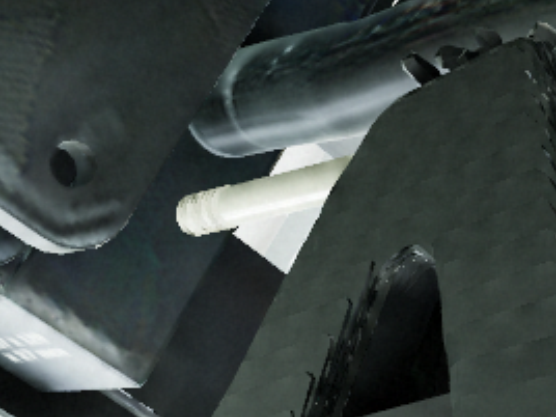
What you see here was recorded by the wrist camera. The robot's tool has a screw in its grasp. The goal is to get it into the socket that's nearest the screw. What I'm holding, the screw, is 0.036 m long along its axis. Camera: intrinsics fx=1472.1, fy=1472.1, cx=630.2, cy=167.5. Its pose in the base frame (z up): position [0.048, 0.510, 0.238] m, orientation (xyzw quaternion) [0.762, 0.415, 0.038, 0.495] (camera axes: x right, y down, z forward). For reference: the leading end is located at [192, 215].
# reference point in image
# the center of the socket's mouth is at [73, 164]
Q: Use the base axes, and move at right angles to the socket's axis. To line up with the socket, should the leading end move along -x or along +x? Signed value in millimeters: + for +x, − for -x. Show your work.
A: Move toward the bottom of the picture ≈ -7.0 mm, along [0.78, -0.04, 0.63]
Move to the far side ≈ -1.7 mm, along [0.63, -0.03, -0.78]
x: -7.0 × 0.78 + -1.7 × 0.63 = -6.5 mm
Final answer: -6.5
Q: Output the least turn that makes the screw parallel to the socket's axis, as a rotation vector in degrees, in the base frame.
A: [1, 0, 0]
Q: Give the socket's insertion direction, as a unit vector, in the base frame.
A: [-0.05, -1.00, 0.00]
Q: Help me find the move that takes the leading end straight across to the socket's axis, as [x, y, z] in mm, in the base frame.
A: [-6.6, 0.3, -3.0]
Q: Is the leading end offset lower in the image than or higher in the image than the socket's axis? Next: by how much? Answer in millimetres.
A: lower, 7.0 mm
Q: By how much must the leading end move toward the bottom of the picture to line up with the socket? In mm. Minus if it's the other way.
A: -7.0
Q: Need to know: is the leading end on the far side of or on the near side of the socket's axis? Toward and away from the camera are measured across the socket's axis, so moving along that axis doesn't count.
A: far side
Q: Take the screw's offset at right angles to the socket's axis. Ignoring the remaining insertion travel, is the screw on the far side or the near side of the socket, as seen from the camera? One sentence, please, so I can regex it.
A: It is on the far side.
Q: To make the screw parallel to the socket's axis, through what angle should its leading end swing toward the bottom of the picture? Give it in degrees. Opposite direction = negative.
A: 0
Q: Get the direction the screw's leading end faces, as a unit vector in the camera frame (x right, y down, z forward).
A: [-0.71, 0.15, 0.69]
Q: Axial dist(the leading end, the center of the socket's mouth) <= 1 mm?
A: no
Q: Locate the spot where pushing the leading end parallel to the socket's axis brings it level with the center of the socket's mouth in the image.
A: [113, 233]
